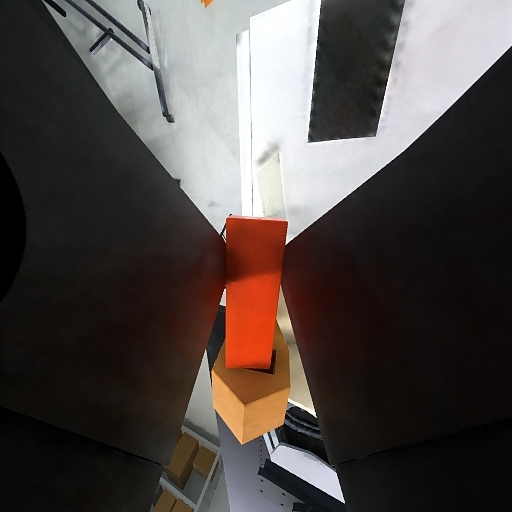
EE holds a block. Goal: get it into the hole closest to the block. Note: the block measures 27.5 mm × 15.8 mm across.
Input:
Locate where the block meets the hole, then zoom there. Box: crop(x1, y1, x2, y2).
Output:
crop(110, 230, 330, 450)
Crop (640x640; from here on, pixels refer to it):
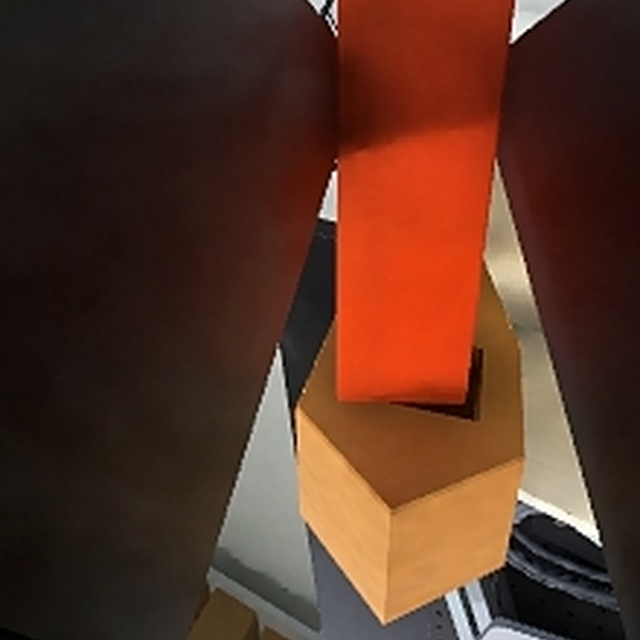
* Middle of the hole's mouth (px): (418, 369)
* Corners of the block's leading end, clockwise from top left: (346, 337), (459, 341), (465, 405), (336, 402)
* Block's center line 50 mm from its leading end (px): (414, 178)
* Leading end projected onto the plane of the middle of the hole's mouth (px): (402, 371)
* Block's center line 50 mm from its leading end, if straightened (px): (414, 179)

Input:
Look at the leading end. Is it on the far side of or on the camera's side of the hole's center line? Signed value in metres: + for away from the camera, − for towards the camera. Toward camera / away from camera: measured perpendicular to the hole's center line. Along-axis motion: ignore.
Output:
-0.0007

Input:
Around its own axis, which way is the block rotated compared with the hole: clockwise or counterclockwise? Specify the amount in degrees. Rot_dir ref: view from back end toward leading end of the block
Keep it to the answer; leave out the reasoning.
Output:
Counterclockwise, 11°

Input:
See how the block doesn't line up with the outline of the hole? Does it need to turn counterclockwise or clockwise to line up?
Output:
clockwise

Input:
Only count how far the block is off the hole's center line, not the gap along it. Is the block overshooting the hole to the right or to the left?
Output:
left

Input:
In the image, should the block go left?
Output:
No

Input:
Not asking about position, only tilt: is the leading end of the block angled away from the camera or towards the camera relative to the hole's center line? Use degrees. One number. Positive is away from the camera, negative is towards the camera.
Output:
-1
